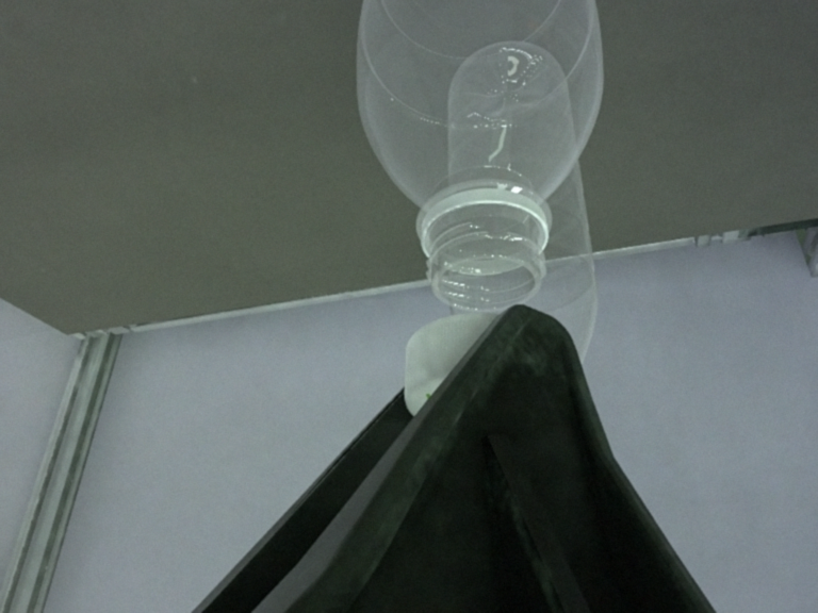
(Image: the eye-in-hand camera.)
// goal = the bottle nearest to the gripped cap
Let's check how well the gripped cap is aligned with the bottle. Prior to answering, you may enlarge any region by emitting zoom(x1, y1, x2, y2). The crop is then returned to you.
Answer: zoom(340, 240, 570, 470)
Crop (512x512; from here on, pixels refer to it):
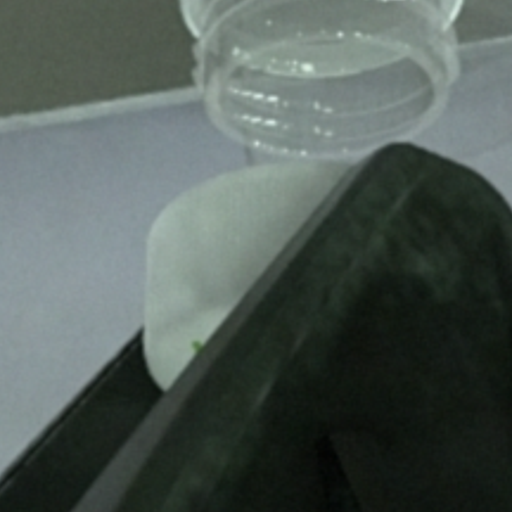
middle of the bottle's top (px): [325, 101]
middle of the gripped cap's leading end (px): [307, 252]
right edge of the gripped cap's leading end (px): [471, 250]
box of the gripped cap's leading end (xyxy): [147, 160, 471, 328]
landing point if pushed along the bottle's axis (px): [302, 94]
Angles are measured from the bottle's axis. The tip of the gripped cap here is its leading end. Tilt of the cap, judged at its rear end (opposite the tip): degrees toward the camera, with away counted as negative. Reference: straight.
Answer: 7°
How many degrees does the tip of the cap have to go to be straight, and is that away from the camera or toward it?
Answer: 7°, toward the camera
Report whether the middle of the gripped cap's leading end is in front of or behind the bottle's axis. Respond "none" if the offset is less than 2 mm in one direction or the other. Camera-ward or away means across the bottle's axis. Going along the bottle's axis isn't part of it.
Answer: none
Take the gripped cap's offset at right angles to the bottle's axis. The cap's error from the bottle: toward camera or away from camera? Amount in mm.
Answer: Toward camera, 1.5 mm.
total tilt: 7°
